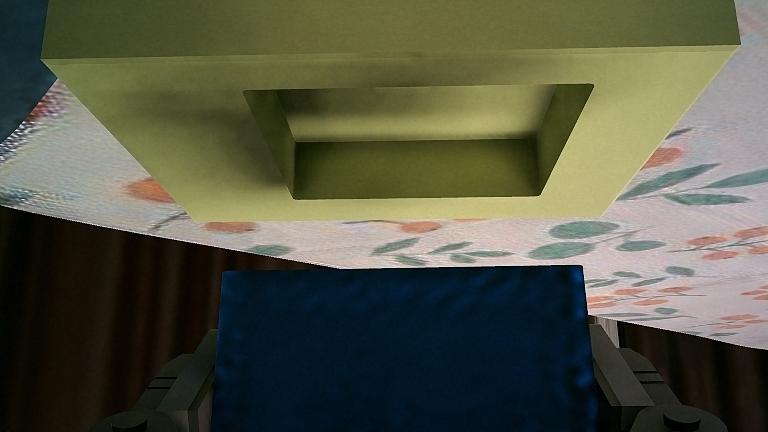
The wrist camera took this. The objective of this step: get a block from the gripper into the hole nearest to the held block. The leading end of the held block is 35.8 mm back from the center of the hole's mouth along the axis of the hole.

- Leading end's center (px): [403, 315]
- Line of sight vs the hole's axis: 68°
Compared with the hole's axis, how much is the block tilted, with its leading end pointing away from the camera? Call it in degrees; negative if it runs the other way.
+5
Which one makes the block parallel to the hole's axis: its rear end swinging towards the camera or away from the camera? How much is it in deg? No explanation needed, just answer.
5° away
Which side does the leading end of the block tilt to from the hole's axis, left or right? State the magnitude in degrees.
0°
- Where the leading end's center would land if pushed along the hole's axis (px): [402, 157]
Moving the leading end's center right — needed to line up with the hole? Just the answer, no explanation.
Yes
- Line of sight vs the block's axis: 75°
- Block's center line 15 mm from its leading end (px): [404, 386]
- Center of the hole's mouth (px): [416, 152]
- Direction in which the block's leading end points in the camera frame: [-0.01, -0.92, 0.38]
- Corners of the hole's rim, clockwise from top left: [241, 90], [596, 83], [539, 196], [293, 199]
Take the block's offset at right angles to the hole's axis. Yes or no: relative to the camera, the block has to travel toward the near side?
Yes
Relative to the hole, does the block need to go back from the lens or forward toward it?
Forward toward the lens, 3.0 mm.
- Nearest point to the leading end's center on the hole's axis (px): [419, 312]
